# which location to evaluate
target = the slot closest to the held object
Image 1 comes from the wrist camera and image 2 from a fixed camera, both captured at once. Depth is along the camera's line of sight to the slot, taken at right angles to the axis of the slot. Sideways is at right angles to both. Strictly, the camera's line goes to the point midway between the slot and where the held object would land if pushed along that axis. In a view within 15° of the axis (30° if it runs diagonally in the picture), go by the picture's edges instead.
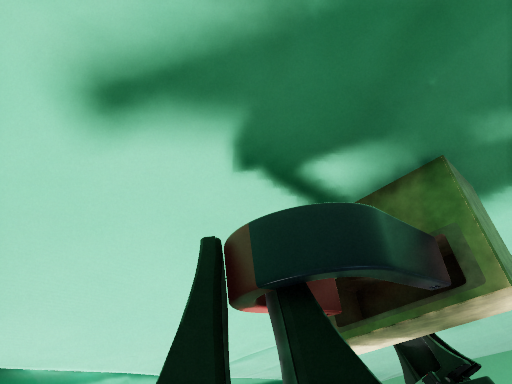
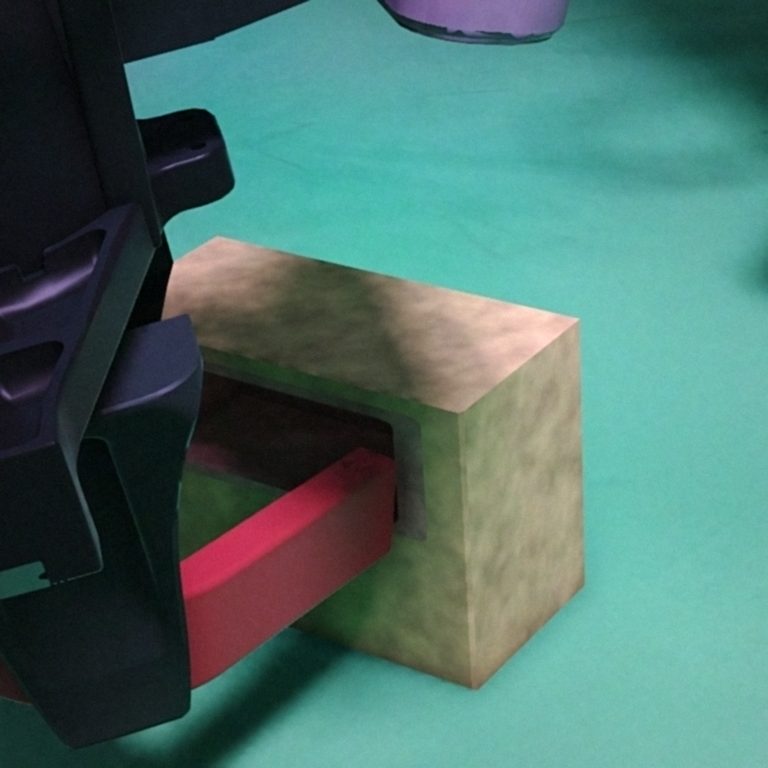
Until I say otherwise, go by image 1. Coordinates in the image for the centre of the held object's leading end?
[377, 279]
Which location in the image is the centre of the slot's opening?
[387, 283]
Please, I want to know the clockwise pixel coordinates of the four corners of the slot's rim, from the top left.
[326, 283], [443, 232], [468, 283], [337, 328]
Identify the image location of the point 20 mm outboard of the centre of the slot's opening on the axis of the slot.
[365, 274]
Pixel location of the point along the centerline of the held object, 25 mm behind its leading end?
[348, 273]
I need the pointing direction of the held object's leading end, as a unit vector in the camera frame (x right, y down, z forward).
[0.68, 0.26, 0.69]
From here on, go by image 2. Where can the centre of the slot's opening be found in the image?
[267, 437]
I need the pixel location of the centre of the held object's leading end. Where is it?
[268, 458]
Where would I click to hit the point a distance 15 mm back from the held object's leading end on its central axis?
[220, 487]
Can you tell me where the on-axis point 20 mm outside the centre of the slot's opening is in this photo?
[202, 483]
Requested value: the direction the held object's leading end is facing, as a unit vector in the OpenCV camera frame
[0.56, -0.34, 0.76]
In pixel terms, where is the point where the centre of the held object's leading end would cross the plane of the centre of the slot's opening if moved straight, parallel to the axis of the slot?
[279, 450]
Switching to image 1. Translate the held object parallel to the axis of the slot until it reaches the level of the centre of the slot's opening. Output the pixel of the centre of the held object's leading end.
[380, 280]
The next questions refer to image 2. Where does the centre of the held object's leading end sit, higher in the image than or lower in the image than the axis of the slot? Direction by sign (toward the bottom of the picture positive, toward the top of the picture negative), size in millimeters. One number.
+3.4
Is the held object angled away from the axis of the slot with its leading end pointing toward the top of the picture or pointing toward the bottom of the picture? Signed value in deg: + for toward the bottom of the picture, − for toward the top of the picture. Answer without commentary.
+3
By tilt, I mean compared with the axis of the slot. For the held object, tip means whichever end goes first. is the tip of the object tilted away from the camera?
yes
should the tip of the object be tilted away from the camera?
no
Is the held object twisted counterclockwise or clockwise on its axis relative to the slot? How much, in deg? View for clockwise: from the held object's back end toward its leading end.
clockwise, 5°
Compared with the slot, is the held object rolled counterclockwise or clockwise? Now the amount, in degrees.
clockwise, 5°
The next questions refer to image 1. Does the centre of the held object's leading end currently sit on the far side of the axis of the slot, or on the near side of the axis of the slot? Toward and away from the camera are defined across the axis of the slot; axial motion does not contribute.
far side
